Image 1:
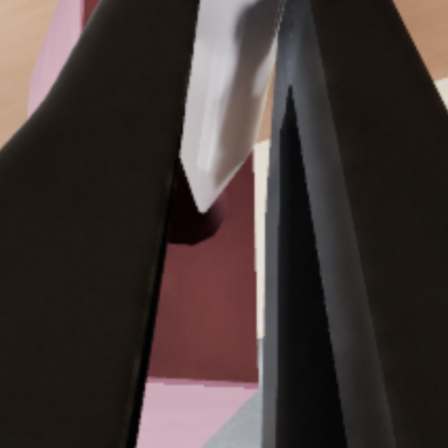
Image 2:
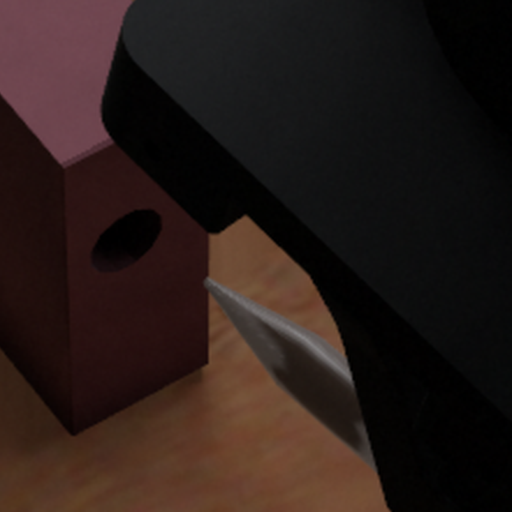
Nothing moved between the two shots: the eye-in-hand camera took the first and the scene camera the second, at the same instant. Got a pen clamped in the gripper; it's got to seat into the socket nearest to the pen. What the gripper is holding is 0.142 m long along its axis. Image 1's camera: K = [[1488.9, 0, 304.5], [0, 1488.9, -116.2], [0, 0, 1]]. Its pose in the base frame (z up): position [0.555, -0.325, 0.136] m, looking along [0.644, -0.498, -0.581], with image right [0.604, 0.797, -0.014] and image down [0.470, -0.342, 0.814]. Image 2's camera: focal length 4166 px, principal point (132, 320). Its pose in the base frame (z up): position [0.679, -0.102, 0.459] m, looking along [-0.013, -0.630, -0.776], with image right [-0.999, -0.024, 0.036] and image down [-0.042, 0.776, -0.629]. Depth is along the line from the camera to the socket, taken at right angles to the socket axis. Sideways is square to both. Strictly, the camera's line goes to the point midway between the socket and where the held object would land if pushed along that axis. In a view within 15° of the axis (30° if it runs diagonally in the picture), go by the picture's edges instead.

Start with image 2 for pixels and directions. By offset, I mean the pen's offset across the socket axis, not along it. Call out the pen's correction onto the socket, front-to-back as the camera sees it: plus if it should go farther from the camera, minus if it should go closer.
+5.9 mm
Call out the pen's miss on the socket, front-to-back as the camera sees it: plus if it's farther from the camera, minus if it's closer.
-5.9 mm
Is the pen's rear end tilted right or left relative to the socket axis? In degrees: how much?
right, 8°
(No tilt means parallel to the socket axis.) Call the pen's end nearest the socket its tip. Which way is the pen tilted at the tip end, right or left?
Left
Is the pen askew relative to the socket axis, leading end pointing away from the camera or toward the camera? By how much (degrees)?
toward, 8°
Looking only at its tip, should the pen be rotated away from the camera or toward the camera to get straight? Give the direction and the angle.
Away from the camera, 8°
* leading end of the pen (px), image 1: (202, 208)
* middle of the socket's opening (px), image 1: (182, 201)
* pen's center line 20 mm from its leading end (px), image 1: (219, 110)
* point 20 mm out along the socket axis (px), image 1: (229, 126)
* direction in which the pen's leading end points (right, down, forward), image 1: [-0.13, 0.62, 0.77]
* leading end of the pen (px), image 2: (205, 280)
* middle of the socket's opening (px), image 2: (126, 241)
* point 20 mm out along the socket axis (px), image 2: (217, 348)
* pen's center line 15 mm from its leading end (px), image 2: (294, 356)
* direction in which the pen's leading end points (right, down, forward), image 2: [-0.69, -0.61, 0.39]
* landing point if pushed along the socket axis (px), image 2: (136, 199)
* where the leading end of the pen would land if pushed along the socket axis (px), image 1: (168, 260)
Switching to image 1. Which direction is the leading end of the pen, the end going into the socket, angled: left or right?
right
